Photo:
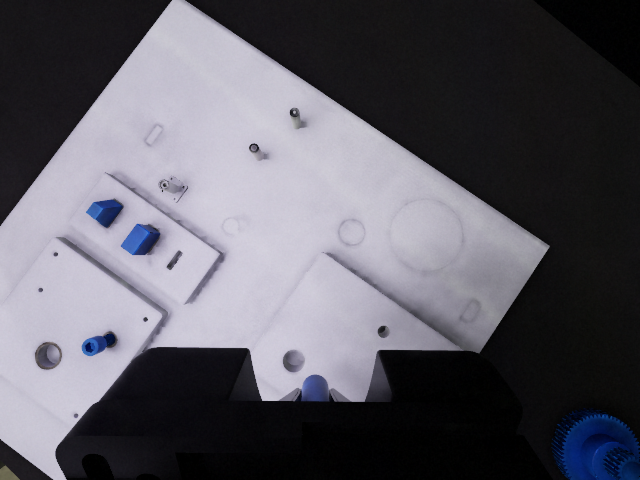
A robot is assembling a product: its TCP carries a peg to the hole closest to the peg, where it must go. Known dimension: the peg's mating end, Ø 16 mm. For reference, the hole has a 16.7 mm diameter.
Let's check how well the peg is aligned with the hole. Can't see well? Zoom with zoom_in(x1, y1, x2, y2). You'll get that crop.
zoom_in(250, 320, 370, 440)
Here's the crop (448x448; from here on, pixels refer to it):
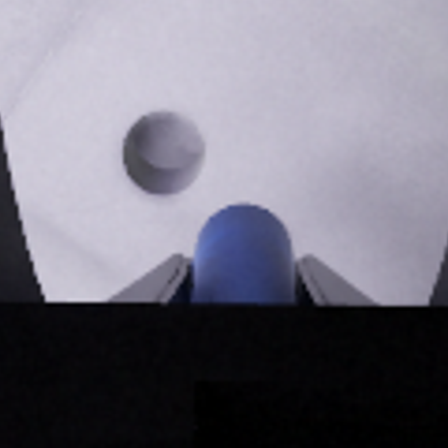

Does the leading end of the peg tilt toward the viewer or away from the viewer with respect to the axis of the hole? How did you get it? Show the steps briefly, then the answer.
If it were straight, the peg would be seen about 25° from end-on
It's seen about 19° from end-on
Its rear end leans 25 - 19 = 6° toward the viewer, so its leading end points away from the viewer
Final answer: Away

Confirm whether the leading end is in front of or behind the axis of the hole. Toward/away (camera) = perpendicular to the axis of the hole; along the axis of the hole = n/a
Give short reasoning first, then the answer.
Leading end at [243, 254], hole at [164, 153]
Gap along the axis ≈ 46.1 mm
Pushed straight in, it lands at [248, 148]
Its miss has a component of 17.9 px toward the viewer
Scale that way ≈ 4.97 px/mm
Offset = 17.9 / 4.97 = 3.6 mm
Final answer: In front
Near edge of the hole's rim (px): [170, 111]
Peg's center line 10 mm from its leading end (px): [243, 279]
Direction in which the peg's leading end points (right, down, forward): [-0.01, 0.15, 0.99]
